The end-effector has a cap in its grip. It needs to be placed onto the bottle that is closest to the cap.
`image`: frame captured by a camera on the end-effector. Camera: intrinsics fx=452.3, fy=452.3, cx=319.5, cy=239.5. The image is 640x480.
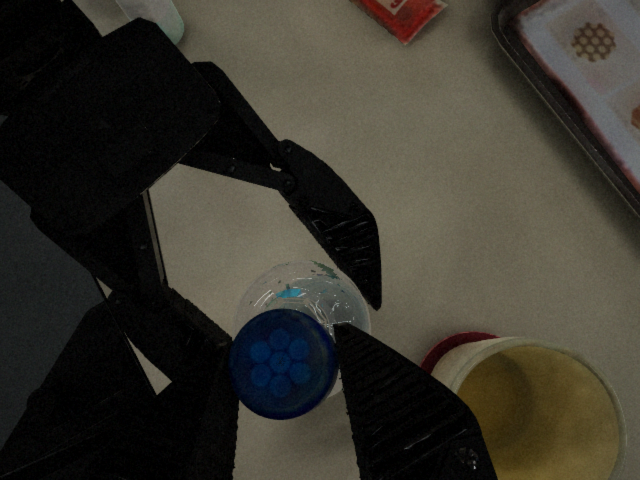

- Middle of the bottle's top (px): (289, 332)
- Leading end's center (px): (289, 362)
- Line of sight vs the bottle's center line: 8°
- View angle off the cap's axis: 9°
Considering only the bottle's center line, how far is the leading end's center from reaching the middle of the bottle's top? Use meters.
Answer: Can't tell exactly when looking along the axis: probably 0.0010 to 0.0190 m. A side view would help.
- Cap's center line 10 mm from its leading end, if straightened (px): (284, 366)
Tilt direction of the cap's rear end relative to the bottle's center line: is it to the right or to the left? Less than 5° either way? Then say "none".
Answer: none
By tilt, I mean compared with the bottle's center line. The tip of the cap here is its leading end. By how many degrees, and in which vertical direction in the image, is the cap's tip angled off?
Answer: 6° down
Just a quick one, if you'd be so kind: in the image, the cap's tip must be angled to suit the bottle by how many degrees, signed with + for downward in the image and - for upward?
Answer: -6°
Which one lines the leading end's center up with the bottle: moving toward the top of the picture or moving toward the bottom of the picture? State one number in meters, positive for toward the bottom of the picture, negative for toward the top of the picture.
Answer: -0.0089
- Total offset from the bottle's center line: 0.0091 m
